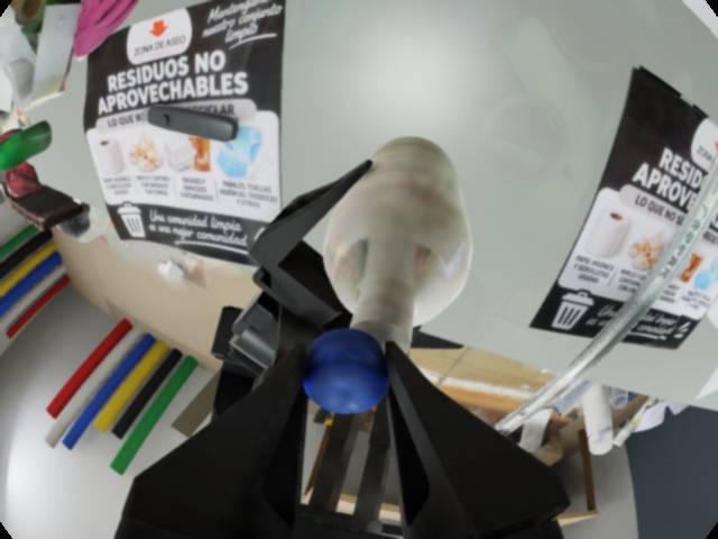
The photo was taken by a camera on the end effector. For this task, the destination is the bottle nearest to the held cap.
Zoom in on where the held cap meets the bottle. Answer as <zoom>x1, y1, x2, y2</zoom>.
<zoom>260, 250, 460, 450</zoom>
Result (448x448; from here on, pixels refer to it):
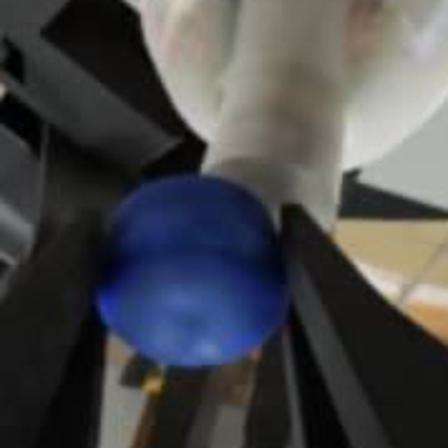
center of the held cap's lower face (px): [192, 247]
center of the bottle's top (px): [264, 206]
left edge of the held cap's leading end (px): [106, 233]
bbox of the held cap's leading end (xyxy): [106, 173, 278, 310]
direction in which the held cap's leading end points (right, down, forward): [-0.04, -0.33, 0.94]
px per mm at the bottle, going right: 6.0
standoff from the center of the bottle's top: 8.9 mm
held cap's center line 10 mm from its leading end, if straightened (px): [176, 297]
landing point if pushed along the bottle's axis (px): [205, 206]
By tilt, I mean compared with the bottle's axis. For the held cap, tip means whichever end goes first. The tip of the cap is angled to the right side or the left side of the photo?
It is angled to the left side.
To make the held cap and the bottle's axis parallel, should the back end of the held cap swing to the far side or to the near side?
far side
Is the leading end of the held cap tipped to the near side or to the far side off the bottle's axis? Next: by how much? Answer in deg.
20° to the far side
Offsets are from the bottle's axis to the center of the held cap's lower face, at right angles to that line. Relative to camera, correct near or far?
Near
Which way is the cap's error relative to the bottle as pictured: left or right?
Left
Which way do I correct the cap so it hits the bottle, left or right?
right
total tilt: 23°
